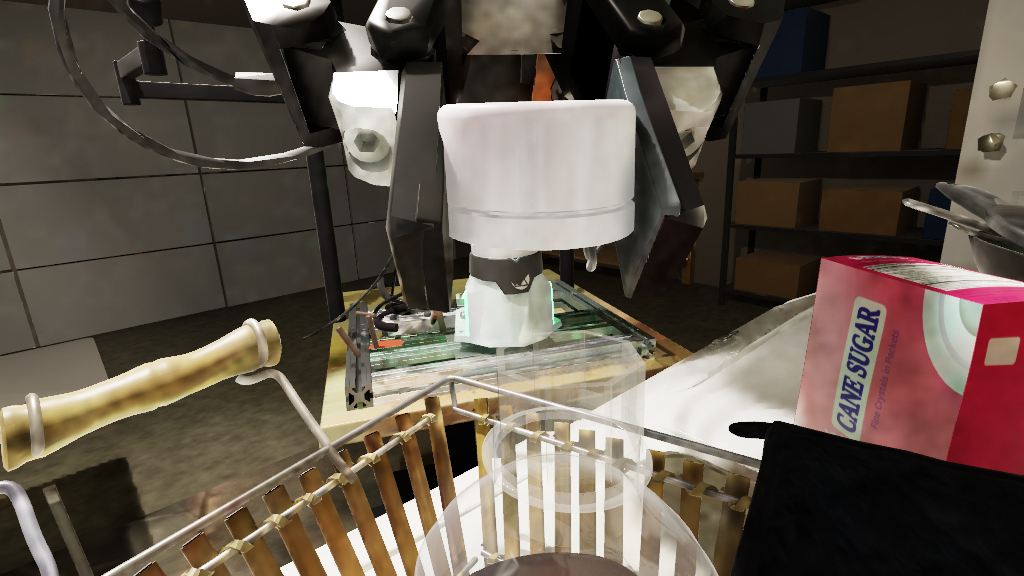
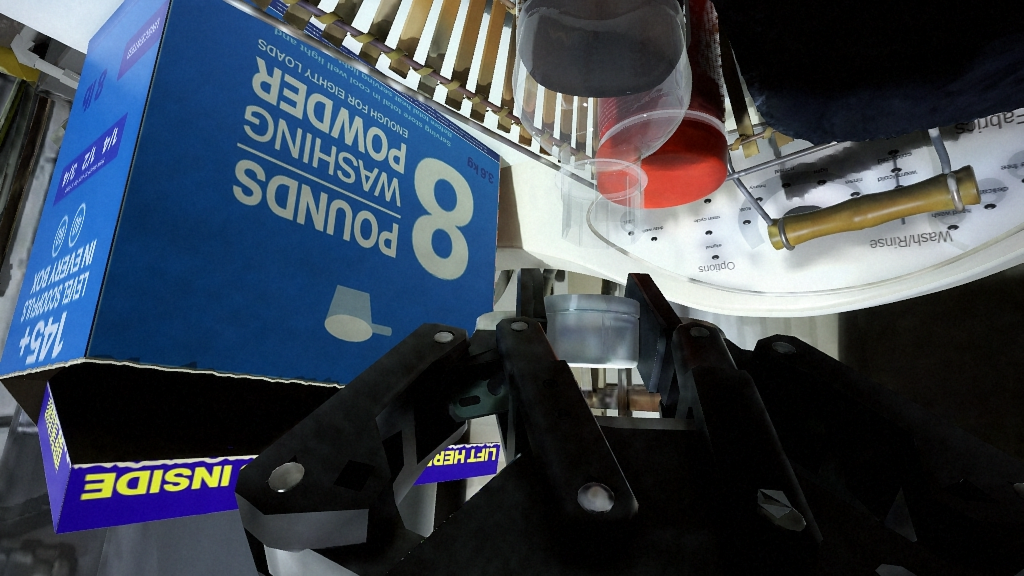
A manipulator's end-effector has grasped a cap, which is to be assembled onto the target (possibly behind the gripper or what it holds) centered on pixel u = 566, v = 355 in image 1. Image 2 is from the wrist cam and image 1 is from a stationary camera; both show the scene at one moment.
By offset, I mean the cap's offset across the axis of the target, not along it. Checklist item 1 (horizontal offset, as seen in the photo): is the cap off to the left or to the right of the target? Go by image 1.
Left

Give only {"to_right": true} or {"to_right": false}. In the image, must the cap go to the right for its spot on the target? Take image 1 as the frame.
{"to_right": true}

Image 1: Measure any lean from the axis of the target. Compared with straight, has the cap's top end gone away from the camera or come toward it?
Toward

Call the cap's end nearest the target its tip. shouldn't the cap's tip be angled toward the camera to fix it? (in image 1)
yes

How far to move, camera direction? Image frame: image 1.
1.3 mm toward the camera.

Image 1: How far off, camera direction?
1.3 mm too far from the camera.
